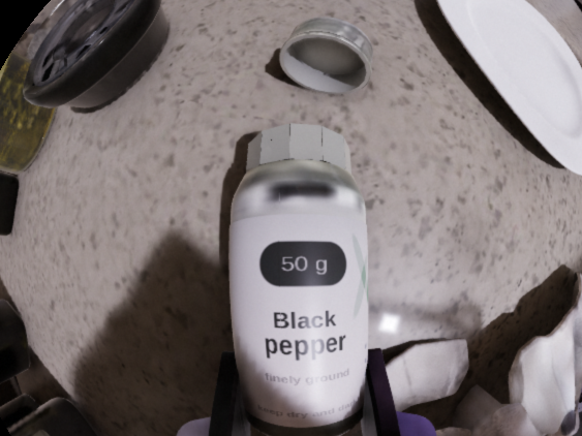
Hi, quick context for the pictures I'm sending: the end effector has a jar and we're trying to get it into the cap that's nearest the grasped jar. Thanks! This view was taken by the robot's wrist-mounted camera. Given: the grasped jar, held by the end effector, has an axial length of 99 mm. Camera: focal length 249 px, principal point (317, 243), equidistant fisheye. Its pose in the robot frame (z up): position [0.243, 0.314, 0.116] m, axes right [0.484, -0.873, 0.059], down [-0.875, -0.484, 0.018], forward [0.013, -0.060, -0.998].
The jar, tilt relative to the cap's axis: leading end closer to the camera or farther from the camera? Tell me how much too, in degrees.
7 deg farther
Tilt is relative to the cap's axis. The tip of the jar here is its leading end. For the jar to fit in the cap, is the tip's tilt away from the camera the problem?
Yes
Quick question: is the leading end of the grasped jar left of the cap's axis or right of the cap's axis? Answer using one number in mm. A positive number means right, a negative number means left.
0.2
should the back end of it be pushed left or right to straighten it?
left
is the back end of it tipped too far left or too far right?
right
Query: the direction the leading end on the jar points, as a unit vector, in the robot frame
[0.86, 0.49, -0.15]
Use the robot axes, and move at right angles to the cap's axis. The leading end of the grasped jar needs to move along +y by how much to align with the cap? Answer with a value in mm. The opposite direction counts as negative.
0.6
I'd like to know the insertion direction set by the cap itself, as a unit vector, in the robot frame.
[0.96, 0.27, -0.05]
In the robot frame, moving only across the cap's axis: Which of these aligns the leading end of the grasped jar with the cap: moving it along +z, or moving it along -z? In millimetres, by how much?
4.5 mm -z
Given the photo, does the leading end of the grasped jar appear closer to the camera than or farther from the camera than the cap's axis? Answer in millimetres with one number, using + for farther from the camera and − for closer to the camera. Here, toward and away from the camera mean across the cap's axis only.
-4.5
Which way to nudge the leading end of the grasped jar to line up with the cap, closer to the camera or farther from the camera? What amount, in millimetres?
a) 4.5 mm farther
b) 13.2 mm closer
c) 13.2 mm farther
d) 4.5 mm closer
a
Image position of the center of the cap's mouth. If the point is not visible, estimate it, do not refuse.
(324, 67)
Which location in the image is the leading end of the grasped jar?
(298, 151)
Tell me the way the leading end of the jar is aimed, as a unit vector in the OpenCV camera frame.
[-0.02, -0.99, 0.13]
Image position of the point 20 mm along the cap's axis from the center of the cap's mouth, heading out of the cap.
(313, 99)
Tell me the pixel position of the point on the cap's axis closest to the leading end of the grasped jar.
(296, 155)
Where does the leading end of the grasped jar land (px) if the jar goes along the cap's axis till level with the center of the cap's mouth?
(326, 61)
